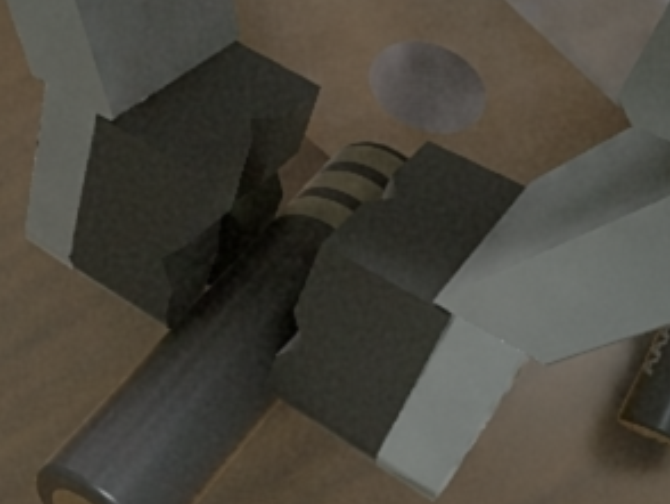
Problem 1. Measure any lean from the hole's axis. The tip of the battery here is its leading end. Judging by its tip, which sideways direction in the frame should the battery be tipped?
Left
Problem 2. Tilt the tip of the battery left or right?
Left
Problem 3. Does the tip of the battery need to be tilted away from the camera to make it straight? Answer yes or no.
no
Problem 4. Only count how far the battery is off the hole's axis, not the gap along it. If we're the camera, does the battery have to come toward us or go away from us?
toward us
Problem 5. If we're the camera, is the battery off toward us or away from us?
away from us
